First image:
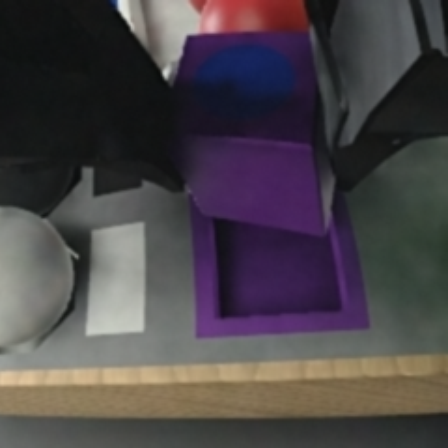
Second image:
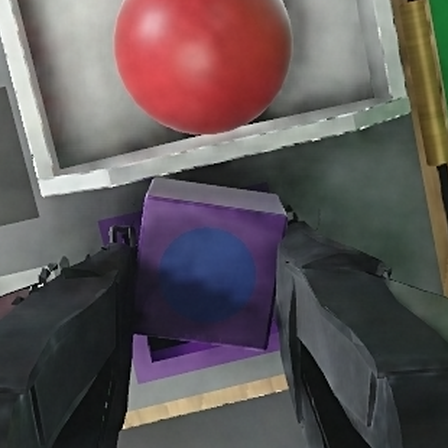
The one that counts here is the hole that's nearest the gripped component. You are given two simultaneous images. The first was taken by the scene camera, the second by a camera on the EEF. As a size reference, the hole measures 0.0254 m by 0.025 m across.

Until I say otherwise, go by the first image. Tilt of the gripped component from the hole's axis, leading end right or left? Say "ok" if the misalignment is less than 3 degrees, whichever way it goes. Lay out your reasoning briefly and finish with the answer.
Leading end at (273, 171)
20 mm back along its center line: (246, 89)
If it were straight, that would be at (257, 85)
The difference has a component of 11.6 px left
At about 6.85 px/mm, that's 11.6 / 6.85 = 1.7 mm
Its rear end leans asin(1.7 / 20) = 5° that way, so its leading end points right
Final answer: right
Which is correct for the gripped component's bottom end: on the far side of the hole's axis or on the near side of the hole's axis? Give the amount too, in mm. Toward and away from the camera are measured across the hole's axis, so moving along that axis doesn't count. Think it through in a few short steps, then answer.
Leading end at (273, 171), hole at (274, 250)
Gap along the axis ≈ 11.7 mm
Pushed straight in, it lands at (278, 209)
Its miss has a component of 40.6 px to the far side
Scale that way ≈ 4.64 px/mm
Offset = 40.6 / 4.64 = 8.8 mm
Final answer: far side, 8.8 mm
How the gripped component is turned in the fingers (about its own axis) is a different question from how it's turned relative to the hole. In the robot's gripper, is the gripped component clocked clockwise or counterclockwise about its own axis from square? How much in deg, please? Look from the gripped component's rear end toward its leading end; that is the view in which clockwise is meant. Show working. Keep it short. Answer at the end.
Across its leading end, its midline runs from (216, 165) to (335, 180)
Square in the fingers, that would run from (214, 173) to (335, 171)
So it's rolled about 10° clockwise
Final answer: clockwise, 10 degrees
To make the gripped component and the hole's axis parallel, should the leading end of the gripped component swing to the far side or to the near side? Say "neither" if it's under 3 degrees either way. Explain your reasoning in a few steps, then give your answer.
Leading end at (273, 171)
20 mm back along its center line: (246, 89)
If it were straight, that would be at (257, 85)
The difference has a component of 2.4 px to the near side
At about 4.85 px/mm, that's 2.4 / 4.85 = 0.5 mm
Its rear end leans asin(0.5 / 20) = 1° that way, so its leading end points to the far side
Final answer: neither
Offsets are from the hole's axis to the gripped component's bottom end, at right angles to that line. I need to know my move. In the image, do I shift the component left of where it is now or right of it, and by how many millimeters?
Left of it, 1.8 mm
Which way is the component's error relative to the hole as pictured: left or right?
Right
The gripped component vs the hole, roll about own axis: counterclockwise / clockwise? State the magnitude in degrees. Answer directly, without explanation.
clockwise, 20 degrees
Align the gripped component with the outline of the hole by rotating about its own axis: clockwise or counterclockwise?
counterclockwise
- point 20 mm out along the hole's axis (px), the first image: (265, 185)
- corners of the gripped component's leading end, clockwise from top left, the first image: (227, 119), (340, 129), (326, 239), (202, 216)
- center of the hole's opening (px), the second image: (201, 284)
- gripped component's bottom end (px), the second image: (207, 247)
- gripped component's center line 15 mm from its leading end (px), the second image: (207, 265)
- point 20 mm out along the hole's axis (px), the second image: (210, 307)
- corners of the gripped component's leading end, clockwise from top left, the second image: (152, 176), (279, 194), (260, 316), (137, 299)
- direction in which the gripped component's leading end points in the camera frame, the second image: [-0.02, -0.22, 0.97]
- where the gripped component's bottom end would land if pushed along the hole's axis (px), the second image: (202, 237)
